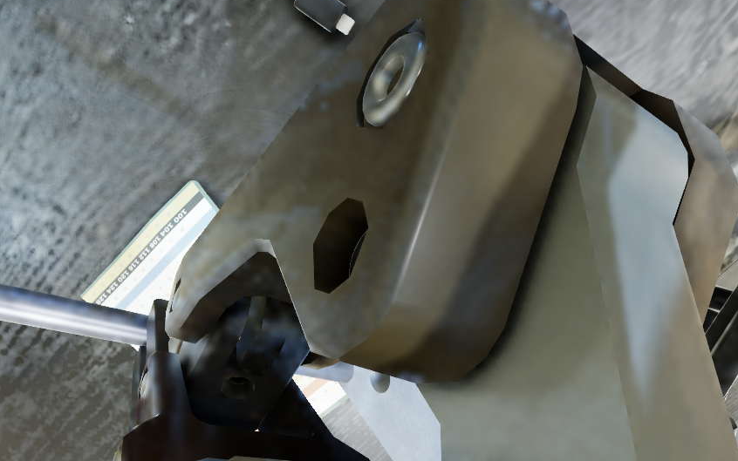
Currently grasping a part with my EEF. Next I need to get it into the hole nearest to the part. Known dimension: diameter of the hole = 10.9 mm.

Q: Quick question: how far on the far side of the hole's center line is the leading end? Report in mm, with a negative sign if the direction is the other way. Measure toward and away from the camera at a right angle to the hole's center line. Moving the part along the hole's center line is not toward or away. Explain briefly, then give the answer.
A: Leading end at (347,371), hole at (379,377)
Gap along the axis ≈ 14.7 mm
Pushed straight in, it lands at (382,368)
Its miss has a component of 4.0 px towards the camera
Scale that way ≈ 1.85 px/mm
Offset = 4.0 / 1.85 = 2.2 mm
Answer: -2.2
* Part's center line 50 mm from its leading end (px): (203,342)
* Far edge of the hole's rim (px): (369,377)
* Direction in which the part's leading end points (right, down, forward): [0.87, 0.26, 0.42]
